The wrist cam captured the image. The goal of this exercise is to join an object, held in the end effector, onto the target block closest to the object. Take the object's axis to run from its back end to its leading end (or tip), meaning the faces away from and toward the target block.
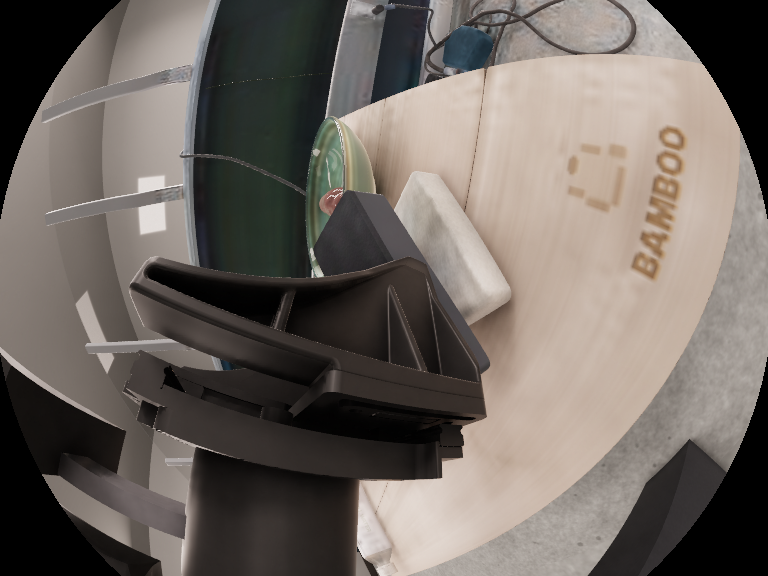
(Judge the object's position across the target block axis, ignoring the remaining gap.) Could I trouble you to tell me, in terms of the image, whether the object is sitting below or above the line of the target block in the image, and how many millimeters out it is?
Below, 22.7 mm
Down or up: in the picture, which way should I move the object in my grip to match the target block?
up
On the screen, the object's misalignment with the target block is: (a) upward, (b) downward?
(b) downward
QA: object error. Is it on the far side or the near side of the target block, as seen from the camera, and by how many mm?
Near side, 6.5 mm
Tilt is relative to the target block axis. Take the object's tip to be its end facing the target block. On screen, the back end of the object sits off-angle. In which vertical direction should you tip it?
Up
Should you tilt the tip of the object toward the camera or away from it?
toward
